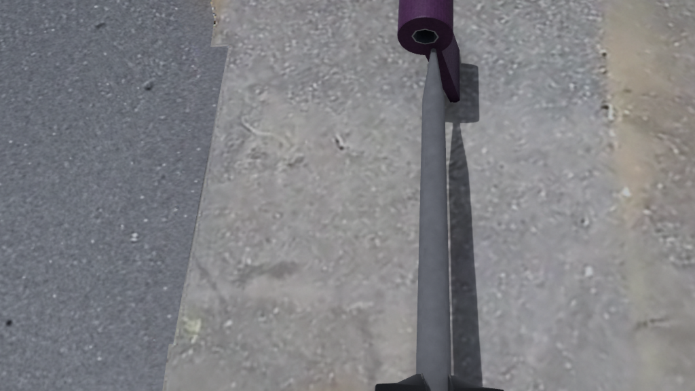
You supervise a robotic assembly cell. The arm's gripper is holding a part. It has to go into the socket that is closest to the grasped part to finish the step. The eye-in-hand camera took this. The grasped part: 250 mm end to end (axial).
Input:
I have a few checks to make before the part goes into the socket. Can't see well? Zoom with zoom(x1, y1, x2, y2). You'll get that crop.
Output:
zoom(360, 0, 480, 120)
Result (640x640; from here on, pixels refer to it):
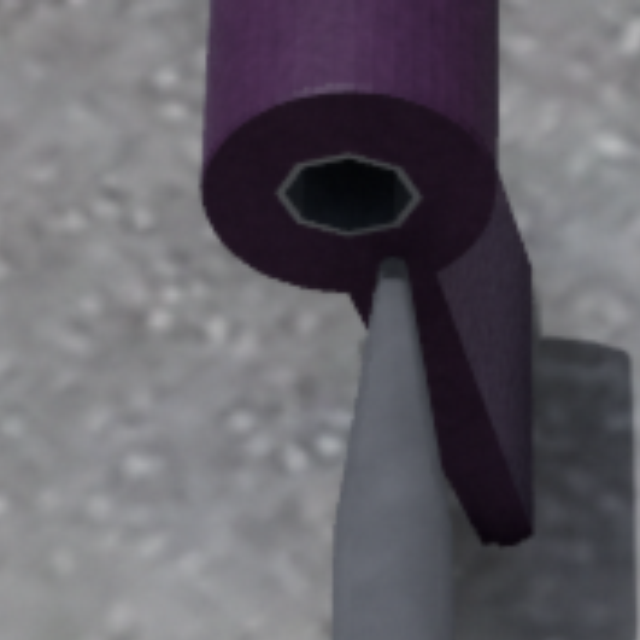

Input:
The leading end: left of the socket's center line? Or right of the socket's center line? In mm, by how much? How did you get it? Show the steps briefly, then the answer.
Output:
Leading end at (392, 266), socket at (348, 195)
Gap along the axis ≈ 0.9 mm
Pushed straight in, it lands at (393, 257)
Its miss has a component of 45.8 px right
Scale that way ≈ 14.21 px/mm
Offset = 45.8 / 14.21 = 3.2 mm
Final answer: 3.2 mm right

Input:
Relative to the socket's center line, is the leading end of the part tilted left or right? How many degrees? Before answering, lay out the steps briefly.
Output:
Leading end at (392, 266)
30 mm back along its center line: (391, 584)
If it were straight, that would be at (387, 604)
The difference has a component of 4.1 px right
At about 14.93 px/mm, that's 4.1 / 14.93 = 0.3 mm
Its rear end leans asin(0.3 / 30) = 1° that way, so its leading end points left
Final answer: 1° left

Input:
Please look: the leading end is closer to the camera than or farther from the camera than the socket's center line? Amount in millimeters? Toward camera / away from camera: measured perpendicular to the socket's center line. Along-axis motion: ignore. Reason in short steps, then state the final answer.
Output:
Leading end at (392, 266), socket at (348, 195)
Gap along the axis ≈ 0.9 mm
Pushed straight in, it lands at (393, 257)
Its miss has a component of 62.3 px farther from the camera
Scale that way ≈ 9.66 px/mm
Offset = 62.3 / 9.66 = 6.4 mm
Final answer: 6.4 mm farther

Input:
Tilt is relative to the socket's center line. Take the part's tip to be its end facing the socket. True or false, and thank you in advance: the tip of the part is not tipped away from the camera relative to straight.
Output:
False
